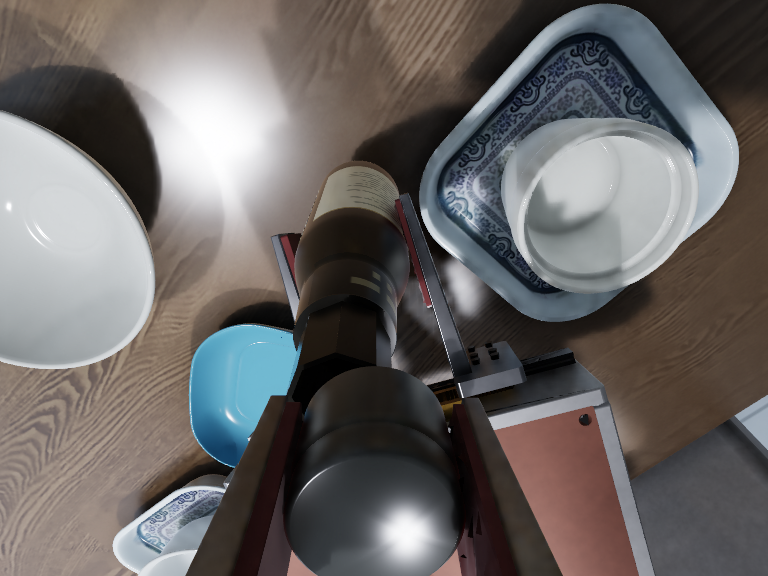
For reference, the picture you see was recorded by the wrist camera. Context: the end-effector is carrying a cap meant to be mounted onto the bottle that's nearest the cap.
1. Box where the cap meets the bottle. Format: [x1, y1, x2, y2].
[200, 246, 530, 576]
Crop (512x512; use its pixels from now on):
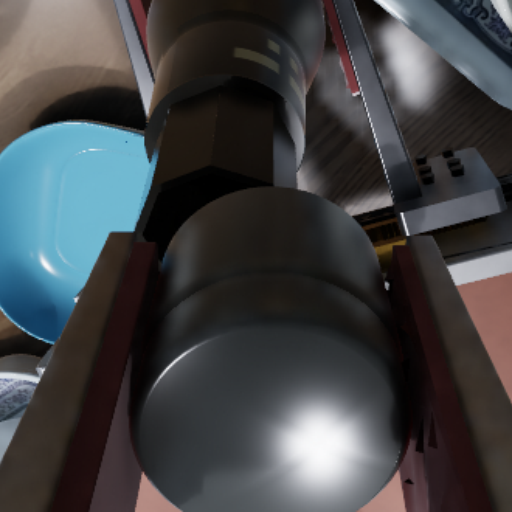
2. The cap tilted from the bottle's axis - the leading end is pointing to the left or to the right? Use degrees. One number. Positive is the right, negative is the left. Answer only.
0
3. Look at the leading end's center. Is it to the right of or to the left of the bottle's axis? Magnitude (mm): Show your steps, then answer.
Leading end at (270, 286), bottle at (216, 233)
Gap along the axis ≈ 11.7 mm
Pushed straight on, it lands at (270, 231)
Its miss has a component of 54.5 px to the right
Scale that way ≈ 6.45 px/mm
Offset = 54.5 / 6.45 = 8.4 mm
So: 8.4 mm right
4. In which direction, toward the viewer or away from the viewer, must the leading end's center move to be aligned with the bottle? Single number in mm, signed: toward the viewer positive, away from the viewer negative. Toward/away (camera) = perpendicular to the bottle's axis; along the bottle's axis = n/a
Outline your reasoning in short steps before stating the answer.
Leading end at (270, 286), bottle at (216, 233)
Gap along the axis ≈ 11.7 mm
Pushed straight on, it lands at (270, 231)
Its miss has a component of 4.1 px toward the viewer
Scale that way ≈ 4.99 px/mm
Offset = 4.1 / 4.99 = 0.8 mm
So: -0.8
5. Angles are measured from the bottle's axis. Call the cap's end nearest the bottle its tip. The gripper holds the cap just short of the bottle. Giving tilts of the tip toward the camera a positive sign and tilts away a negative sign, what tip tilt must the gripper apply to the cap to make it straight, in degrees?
+11°
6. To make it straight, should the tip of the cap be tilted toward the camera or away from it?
The tip should be tilted 11° toward the camera.
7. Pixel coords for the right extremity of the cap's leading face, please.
(380, 291)
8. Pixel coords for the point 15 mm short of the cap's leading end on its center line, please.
(271, 360)
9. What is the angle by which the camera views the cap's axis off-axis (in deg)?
34
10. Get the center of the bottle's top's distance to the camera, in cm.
11.4 cm
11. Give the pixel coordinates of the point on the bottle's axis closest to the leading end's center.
(210, 289)
